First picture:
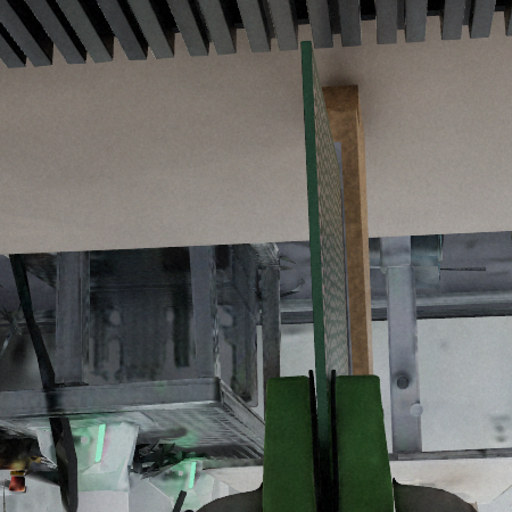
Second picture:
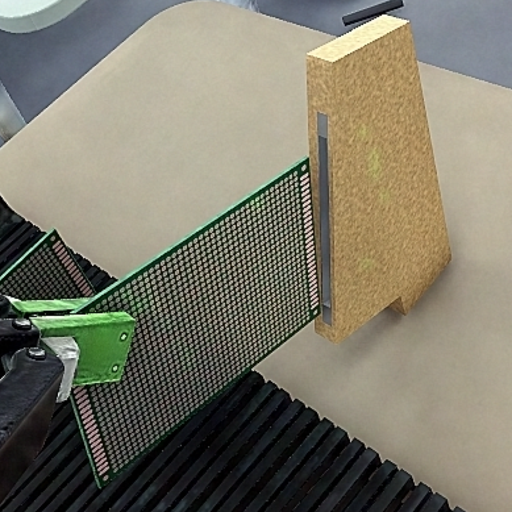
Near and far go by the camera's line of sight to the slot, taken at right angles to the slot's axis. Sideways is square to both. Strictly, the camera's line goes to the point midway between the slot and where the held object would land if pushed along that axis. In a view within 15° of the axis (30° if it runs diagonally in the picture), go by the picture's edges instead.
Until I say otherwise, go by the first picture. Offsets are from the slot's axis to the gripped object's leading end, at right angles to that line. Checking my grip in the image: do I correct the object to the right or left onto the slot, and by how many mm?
Left, 0.8 mm

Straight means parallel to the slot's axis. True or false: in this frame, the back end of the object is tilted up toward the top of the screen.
True

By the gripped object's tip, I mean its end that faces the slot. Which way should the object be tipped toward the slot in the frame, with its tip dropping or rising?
rising

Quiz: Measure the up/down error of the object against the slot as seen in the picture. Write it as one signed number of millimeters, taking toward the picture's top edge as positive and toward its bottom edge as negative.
+3.8 mm

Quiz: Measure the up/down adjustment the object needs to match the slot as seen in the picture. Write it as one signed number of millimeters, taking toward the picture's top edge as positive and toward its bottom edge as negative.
-3.8 mm
